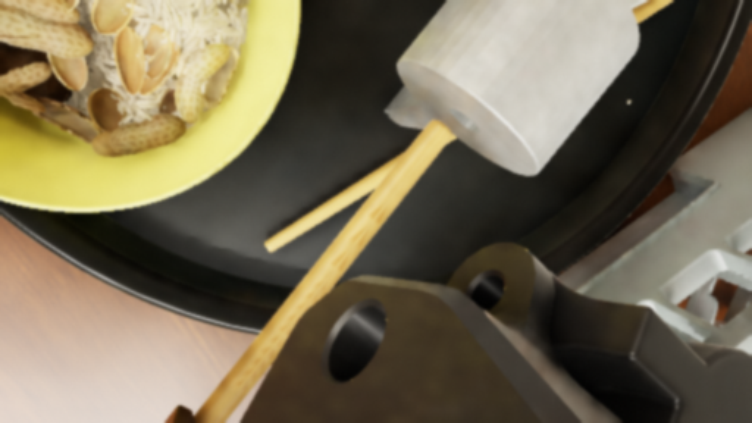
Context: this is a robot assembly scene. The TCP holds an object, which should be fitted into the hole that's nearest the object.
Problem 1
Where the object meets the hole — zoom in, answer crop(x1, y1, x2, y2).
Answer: crop(360, 60, 510, 210)
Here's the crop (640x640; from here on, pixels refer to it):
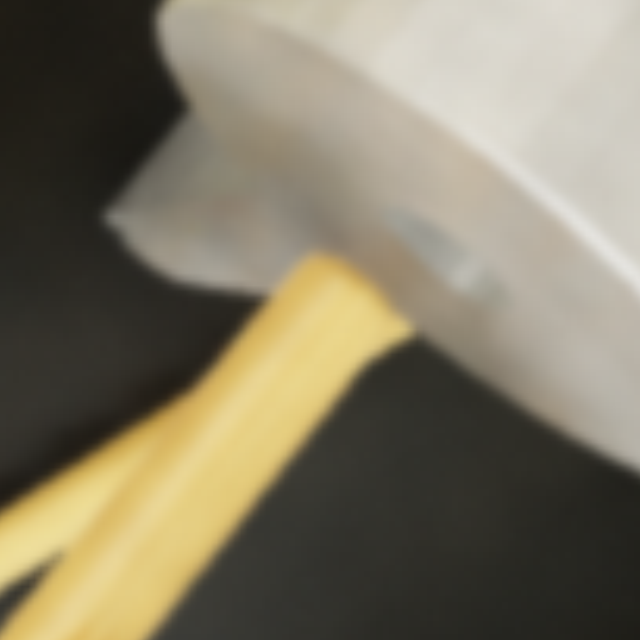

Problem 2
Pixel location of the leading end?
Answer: (357, 280)

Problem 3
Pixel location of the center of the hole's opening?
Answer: (447, 259)

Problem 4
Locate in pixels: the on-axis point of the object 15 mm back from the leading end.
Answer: (207, 467)

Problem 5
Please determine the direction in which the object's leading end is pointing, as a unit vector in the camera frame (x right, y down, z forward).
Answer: [0.62, -0.78, 0.01]

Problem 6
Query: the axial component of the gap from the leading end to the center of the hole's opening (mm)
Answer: 5.6 mm

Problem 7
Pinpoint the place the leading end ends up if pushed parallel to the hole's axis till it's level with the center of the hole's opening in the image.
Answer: (413, 211)

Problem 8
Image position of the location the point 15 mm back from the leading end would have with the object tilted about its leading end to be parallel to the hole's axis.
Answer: (206, 466)

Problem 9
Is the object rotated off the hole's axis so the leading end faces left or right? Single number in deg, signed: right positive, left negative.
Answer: 0

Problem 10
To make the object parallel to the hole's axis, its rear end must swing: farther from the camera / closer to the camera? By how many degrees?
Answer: Farther, 1°

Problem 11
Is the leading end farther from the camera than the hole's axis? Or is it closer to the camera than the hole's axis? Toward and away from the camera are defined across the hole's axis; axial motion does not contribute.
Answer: Closer

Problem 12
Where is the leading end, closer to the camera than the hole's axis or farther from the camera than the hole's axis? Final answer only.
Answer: Closer

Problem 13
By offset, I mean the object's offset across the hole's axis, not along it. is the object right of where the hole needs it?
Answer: no

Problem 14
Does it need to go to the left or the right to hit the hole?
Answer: right
